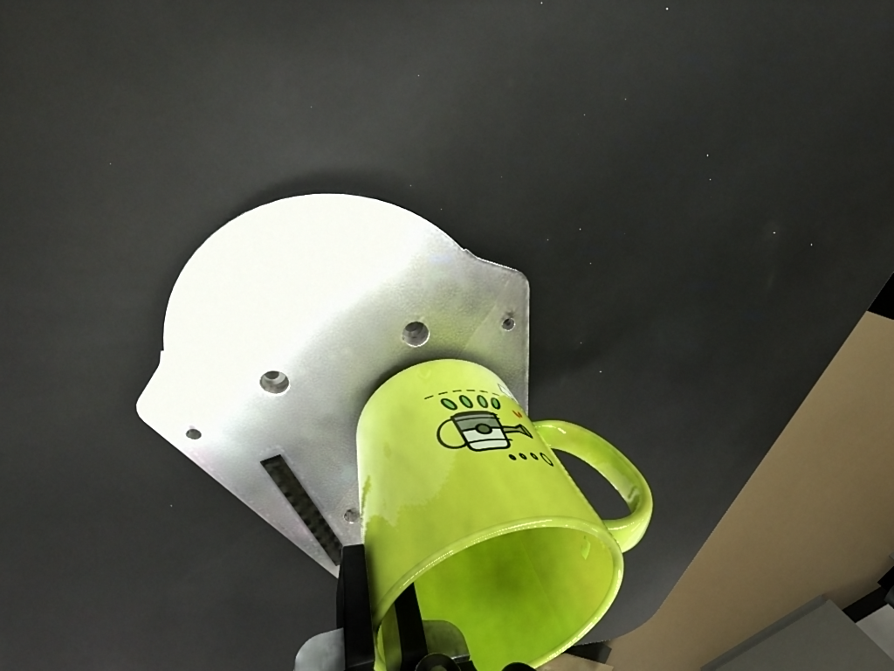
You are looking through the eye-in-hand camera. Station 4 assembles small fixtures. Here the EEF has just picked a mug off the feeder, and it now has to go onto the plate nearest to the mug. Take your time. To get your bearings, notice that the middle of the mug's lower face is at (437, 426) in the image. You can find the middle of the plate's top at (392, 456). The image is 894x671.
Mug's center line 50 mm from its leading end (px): (463, 501)
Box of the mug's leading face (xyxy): [357, 358, 510, 485]
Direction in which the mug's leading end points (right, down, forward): [-0.24, -0.43, 0.87]
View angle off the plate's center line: 44°
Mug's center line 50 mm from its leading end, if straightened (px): (461, 503)
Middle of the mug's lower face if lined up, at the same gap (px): (393, 464)
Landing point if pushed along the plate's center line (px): (435, 419)
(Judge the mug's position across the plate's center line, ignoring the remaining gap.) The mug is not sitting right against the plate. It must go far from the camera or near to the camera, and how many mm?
Far from the camera, by 18.4 mm.
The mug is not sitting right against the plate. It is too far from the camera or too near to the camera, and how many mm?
Too near to the camera, by 18.4 mm.
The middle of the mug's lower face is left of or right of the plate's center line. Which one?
Right
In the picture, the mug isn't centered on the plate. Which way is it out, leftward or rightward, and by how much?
Rightward, 27.0 mm
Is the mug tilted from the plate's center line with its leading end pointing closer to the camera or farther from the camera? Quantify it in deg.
Farther, 1°
